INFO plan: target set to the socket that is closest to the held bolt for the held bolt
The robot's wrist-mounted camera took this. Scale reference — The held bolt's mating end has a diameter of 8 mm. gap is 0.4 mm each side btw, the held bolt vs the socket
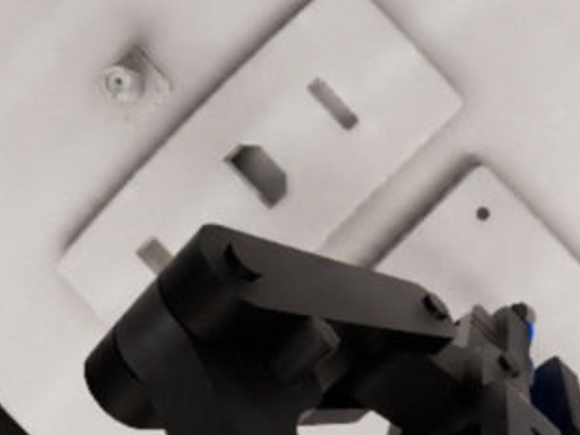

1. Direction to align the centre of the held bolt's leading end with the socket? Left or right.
Right
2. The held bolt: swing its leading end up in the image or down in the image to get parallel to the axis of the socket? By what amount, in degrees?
Unclear from this view: probably between 26.0° up and 25.0° down. I'd look again from closer, or from another side.
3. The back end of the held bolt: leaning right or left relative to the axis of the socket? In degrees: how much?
Can't tell exactly from this view: somewhere between 36.0° left and 14.0° right. A closer look or another angle would help.
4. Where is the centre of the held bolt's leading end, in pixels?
(518, 330)
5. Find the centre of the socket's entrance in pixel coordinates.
(520, 317)
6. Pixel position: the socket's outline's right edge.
(535, 317)
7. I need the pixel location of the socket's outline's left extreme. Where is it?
(505, 318)
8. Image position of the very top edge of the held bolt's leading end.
(517, 316)
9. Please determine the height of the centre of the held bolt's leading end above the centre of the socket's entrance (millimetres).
14.4
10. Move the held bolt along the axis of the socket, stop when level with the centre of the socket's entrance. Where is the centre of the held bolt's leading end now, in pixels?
(506, 319)
